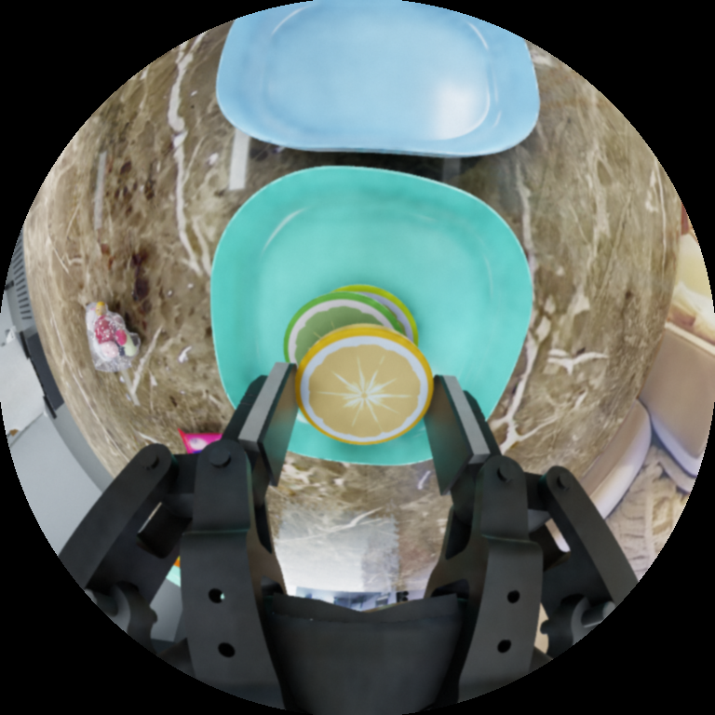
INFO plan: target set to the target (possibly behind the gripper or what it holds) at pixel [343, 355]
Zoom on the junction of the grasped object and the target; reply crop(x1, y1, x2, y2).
crop(250, 240, 510, 500)
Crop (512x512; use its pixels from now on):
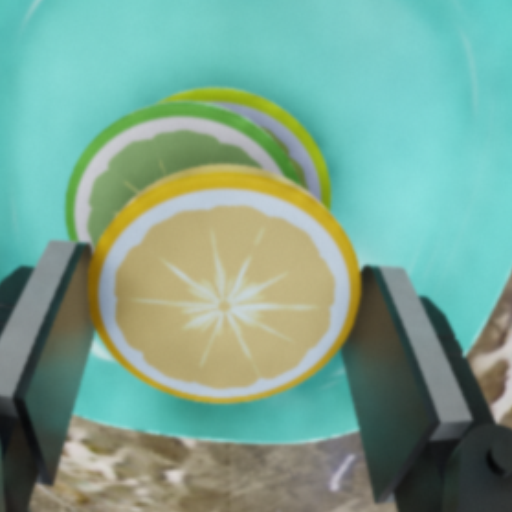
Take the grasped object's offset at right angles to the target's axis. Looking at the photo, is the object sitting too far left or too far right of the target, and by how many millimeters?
Too far right, 8.9 mm
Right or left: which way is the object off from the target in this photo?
It's off to the right.
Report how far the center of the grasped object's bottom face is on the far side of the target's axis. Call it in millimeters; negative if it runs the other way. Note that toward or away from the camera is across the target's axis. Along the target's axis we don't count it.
+6.8
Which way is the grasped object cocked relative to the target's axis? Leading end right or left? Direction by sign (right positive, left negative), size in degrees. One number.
-1
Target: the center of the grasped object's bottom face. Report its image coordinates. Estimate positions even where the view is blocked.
(223, 282)
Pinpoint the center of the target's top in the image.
(183, 226)
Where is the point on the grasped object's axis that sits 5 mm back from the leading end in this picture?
(224, 297)
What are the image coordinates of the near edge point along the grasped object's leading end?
(236, 162)
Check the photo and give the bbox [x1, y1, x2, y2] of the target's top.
[64, 106, 306, 324]
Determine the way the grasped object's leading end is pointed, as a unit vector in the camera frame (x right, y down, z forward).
[0.00, -0.44, 0.90]
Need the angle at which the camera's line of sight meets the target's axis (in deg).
27°
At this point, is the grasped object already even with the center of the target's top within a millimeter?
no
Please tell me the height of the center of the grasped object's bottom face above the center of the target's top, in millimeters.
9.2 mm
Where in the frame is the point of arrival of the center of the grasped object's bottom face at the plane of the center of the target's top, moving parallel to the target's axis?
(223, 259)
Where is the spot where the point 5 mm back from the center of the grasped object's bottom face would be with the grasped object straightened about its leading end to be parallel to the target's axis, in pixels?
(223, 297)
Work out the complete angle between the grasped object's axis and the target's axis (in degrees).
1°
